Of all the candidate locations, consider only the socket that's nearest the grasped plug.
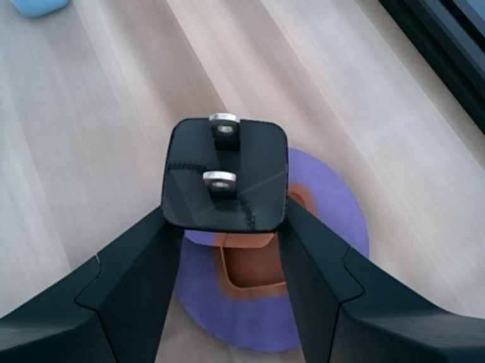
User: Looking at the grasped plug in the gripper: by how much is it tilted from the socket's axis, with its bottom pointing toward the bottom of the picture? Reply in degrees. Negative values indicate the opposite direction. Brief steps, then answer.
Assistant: Bottom at [231, 205]
50 mm back along its center line: [223, 153]
If it were straight, that would be at [223, 158]
The difference has a component of 5.3 px toward the top of the picture
At about 4.44 px/mm, that's 5.3 / 4.44 = 1.2 mm
Its back end leans asin(1.2 / 50) = 1° that way, so its bottom points toward the bottom of the picture
Final answer: 1
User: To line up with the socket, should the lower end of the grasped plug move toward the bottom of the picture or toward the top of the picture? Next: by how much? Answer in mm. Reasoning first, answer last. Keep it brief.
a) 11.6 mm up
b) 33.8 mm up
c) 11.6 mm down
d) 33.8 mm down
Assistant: Bottom at [231, 205], socket at [266, 238]
Gap along the axis ≈ 4.9 mm
Pushed straight in, it lands at [231, 207]
Its miss has a component of 30.7 px toward the top of the picture
Scale that way ≈ 2.64 px/mm
Offset = 30.7 / 2.64 = 11.6 mm
Final answer: c
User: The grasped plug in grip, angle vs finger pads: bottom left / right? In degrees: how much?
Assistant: Left, 1°
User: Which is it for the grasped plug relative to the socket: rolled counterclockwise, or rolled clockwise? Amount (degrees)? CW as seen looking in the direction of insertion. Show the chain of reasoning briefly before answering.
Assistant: Across its bottom, its midline runs from [189, 202] to [273, 208]
Matched to the socket, that would run from [189, 212] to [273, 198]
So it's rolled about 13° clockwise
Final answer: Clockwise, 13°
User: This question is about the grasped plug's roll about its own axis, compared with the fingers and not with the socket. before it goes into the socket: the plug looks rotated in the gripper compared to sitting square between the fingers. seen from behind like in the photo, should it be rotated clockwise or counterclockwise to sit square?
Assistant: counterclockwise
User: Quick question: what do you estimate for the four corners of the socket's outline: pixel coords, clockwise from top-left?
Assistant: [214, 201], [302, 187], [322, 277], [227, 294]
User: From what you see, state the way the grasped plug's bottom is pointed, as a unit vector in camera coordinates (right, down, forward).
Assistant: [0.00, 0.29, 0.96]
